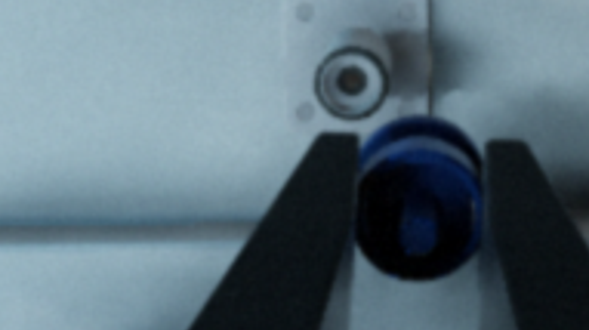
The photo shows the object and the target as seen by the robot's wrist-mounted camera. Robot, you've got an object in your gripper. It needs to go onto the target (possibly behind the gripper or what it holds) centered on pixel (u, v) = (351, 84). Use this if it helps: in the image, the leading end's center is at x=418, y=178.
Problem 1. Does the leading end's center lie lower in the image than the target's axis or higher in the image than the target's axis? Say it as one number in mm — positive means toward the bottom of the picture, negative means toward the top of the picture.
9.6
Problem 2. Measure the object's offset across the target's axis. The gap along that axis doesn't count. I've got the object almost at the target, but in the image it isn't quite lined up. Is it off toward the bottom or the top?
bottom
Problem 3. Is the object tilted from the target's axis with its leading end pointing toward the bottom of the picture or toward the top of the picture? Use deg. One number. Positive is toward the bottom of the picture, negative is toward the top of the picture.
0
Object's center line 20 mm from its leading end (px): x=419, y=232
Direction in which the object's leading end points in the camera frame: [-0.06, -0.07, 1.00]
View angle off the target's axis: 11°
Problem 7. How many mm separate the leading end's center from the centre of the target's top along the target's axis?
Unclear from nearly end-on: about 0 to 12 mm. A look from the side would help.
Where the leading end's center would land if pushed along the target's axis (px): x=418, y=167
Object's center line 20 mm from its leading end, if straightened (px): x=418, y=232
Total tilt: 0°
